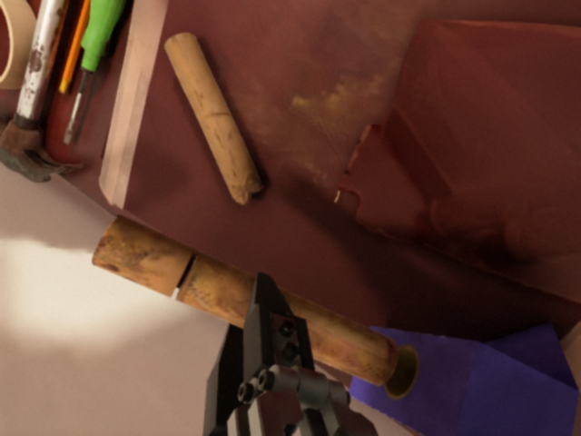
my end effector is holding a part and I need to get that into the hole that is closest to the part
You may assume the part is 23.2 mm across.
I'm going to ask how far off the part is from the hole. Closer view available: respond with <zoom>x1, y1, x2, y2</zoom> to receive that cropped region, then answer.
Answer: <zoom>270, 206, 500, 436</zoom>
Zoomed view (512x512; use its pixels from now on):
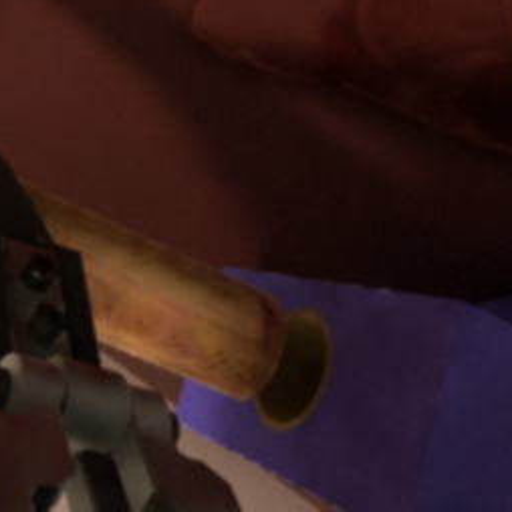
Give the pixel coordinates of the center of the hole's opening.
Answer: (291, 367)
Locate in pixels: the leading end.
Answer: (254, 346)
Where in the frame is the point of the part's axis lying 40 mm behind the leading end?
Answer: (97, 276)
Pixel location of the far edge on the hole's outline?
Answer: (263, 355)
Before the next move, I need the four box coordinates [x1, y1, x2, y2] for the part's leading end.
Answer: [223, 294, 287, 400]
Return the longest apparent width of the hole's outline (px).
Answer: 111 px
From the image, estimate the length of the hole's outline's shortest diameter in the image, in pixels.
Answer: 63 px
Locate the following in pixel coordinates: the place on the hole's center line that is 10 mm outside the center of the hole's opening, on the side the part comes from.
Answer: (255, 351)
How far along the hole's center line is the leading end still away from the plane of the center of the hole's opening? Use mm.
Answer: 16.1 mm
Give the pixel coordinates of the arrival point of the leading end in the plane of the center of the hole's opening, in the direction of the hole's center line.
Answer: (314, 373)
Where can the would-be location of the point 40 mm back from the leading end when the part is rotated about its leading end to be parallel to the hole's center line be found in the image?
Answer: (97, 274)
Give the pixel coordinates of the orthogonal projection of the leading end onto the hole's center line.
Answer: (233, 341)
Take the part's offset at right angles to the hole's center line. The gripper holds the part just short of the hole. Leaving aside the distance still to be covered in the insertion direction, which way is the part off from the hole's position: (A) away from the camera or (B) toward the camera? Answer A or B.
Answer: B
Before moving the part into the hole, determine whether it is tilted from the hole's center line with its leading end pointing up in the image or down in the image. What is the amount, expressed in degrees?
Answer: up, 1 degree
